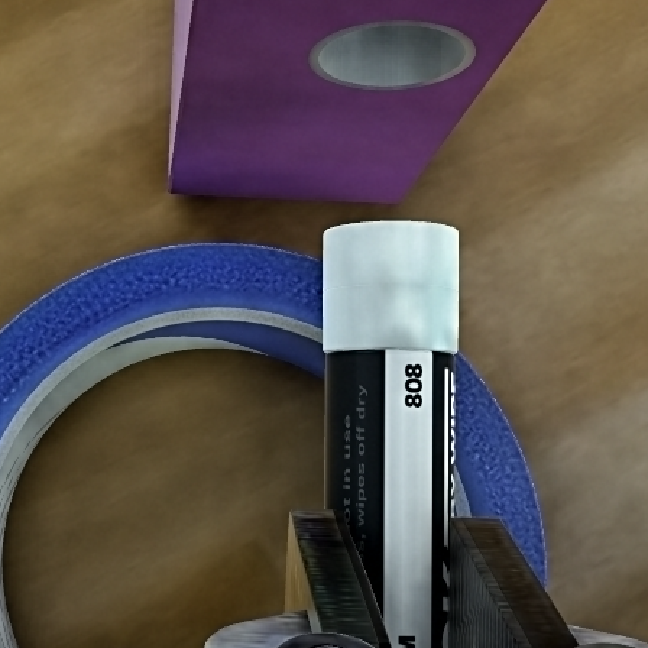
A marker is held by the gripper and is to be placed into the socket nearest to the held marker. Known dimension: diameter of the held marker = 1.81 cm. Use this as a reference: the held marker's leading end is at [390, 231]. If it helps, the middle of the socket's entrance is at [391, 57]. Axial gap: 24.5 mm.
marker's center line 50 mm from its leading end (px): [388, 600]
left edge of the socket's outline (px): [318, 60]
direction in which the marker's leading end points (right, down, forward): [0.02, -1.00, 0.07]
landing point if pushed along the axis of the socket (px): [390, 64]

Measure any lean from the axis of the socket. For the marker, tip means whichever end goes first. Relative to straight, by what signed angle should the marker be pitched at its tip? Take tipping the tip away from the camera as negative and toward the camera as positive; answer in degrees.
-7°

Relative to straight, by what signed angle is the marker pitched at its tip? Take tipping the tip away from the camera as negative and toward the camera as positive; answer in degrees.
+7°

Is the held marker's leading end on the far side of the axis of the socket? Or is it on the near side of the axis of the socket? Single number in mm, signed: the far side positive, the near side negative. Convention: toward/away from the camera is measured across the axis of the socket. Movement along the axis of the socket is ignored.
2.3

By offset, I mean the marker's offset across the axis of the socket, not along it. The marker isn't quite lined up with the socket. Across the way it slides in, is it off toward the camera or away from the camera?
away
